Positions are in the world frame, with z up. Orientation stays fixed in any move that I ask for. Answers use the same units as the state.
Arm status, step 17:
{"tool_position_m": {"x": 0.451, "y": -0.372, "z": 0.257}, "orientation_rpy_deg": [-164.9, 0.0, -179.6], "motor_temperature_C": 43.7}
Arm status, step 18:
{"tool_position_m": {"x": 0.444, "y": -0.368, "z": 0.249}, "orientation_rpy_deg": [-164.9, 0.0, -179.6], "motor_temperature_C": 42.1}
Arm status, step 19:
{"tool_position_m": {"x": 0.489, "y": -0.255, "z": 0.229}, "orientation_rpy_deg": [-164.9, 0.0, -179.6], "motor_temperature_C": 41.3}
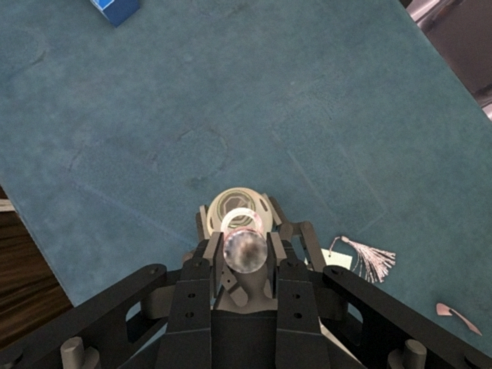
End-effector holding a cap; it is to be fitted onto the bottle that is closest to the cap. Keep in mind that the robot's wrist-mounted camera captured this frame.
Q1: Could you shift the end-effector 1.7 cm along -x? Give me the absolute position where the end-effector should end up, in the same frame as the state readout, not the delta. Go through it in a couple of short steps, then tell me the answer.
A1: Now at {"x": 0.489, "y": -0.255, "z": 0.229}
Move by {"x": -0.017, "y": 0.000, "z": 0.000}
x: 0.489 - 0.017 = 0.472
y: -0.255 + 0.000 = -0.255
z: 0.229 + 0.000 = 0.229
Final answer: {"x": 0.472, "y": -0.255, "z": 0.229}

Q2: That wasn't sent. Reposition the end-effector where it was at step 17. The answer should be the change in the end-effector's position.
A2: {"x": -0.038, "y": -0.117, "z": 0.028}
